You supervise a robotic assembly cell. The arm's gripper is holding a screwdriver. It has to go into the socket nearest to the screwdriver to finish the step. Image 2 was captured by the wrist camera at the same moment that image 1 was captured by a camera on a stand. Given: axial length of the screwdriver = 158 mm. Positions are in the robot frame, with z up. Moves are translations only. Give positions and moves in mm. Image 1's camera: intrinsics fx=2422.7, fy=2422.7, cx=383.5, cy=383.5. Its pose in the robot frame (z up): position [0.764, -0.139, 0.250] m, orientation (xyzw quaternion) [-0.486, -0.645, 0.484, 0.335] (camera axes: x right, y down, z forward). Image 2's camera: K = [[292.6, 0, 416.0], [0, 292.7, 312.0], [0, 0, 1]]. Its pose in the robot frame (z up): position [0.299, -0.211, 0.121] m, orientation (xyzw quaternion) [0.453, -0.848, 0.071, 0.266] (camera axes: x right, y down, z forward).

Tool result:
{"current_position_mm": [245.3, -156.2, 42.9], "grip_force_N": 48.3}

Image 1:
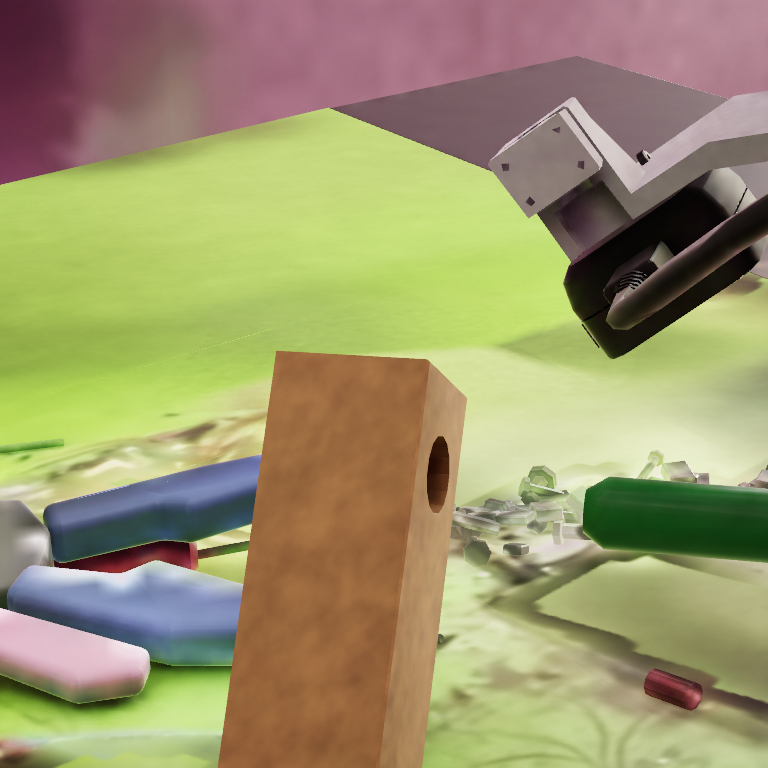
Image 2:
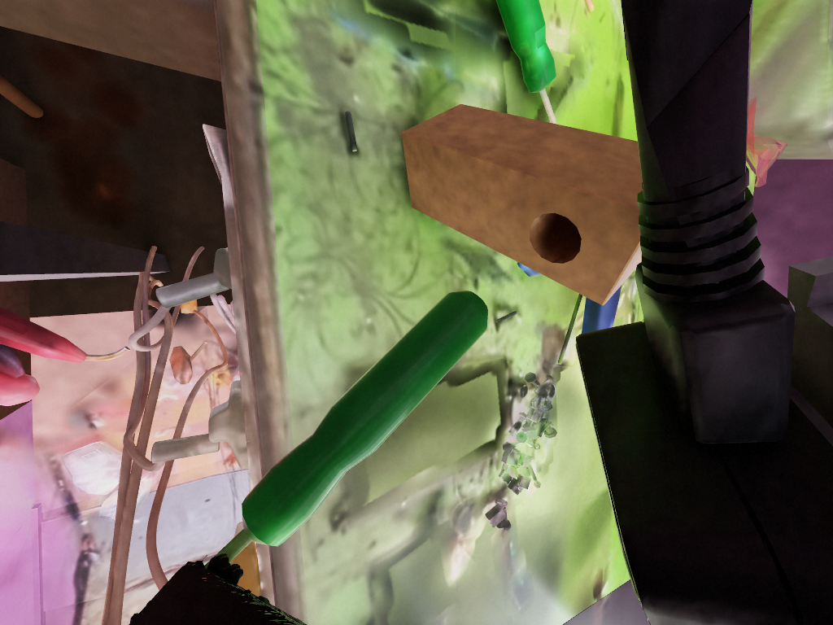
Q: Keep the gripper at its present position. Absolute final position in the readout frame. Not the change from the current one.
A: [245.3, -156.2, 42.9]
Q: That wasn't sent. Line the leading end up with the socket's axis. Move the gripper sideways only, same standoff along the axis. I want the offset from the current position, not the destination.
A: [3.3, 0.0, 7.5]
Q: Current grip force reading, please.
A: 48.3 N
